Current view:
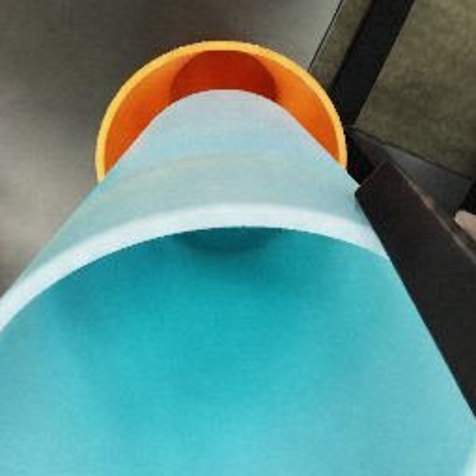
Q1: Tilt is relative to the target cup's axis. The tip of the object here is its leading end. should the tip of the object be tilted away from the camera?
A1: yes
